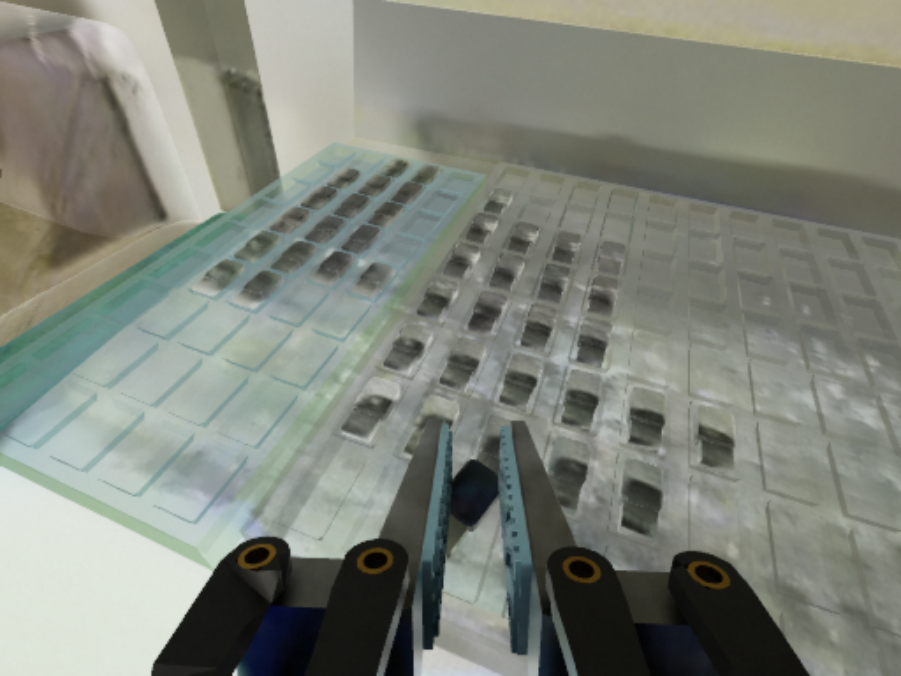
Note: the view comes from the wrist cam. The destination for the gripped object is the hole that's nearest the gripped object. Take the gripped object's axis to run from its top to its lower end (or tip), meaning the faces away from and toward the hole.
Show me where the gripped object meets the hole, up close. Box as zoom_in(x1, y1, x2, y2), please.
zoom_in(340, 390, 570, 620)
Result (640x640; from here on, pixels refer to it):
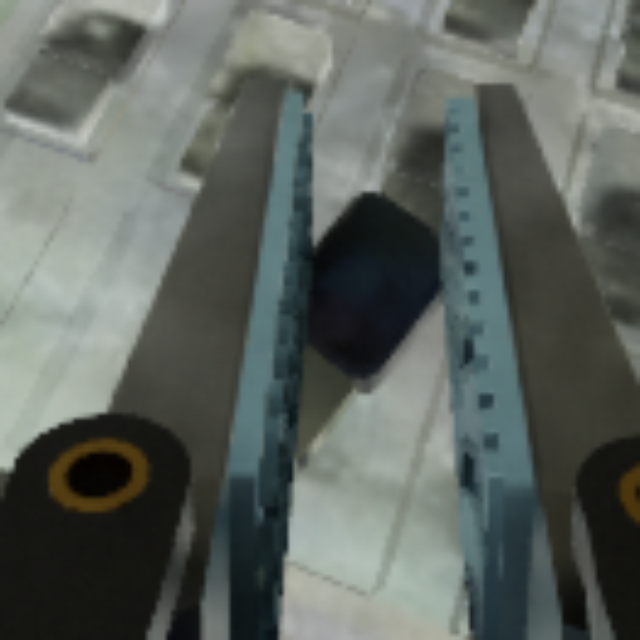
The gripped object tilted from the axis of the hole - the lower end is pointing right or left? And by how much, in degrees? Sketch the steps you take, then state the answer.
Lower end at (340, 335)
10 mm back along its center line: (338, 302)
If it were straight, that would be at (345, 292)
The difference has a component of 5.8 px left
At about 9.16 px/mm, that's 5.8 / 9.16 = 0.6 mm
Its top leans asin(0.6 / 10) = 3° that way, so its lower end points right
Answer: 3 deg right
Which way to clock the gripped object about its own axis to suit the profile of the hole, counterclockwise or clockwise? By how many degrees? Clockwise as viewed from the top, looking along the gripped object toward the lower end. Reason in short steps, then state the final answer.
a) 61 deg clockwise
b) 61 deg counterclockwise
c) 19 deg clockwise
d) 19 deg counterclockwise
Across its lower end, its midline runs from (292, 296) to (390, 375)
Matched to the hole, that would run from (282, 314) to (400, 356)
So it's rolled about 19° clockwise
Answer: d
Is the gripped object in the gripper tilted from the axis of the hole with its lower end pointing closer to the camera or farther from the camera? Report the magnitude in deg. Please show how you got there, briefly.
Lower end at (340, 335)
10 mm back along its center line: (338, 302)
If it were straight, that would be at (345, 292)
The difference has a component of 10.5 px closer to the camera
At about 8.61 px/mm, that's 10.5 / 8.61 = 1.2 mm
Its top leans asin(1.2 / 10) = 7° that way, so its lower end points farther from the camera
Answer: 7 deg farther
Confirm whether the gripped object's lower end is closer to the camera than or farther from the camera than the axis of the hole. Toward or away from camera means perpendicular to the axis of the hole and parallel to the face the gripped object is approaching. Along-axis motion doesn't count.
farther
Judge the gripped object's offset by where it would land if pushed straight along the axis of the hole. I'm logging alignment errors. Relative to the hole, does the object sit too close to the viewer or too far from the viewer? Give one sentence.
It sits too far from the viewer.
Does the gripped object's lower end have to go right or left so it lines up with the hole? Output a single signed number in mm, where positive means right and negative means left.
2.2
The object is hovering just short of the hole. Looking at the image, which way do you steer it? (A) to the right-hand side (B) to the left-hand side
A
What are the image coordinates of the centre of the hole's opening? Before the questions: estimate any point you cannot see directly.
(347, 421)
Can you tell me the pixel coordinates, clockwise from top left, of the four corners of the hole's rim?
(319, 269), (463, 321), (380, 602), (216, 533)
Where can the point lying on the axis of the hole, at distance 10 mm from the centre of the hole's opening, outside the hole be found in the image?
(353, 384)
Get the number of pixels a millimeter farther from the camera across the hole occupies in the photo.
8.4
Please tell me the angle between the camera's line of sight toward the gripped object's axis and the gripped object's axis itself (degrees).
19
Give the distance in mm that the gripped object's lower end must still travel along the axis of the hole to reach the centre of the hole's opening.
14.1 mm
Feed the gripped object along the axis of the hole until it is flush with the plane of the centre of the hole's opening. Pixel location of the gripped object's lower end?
(333, 388)
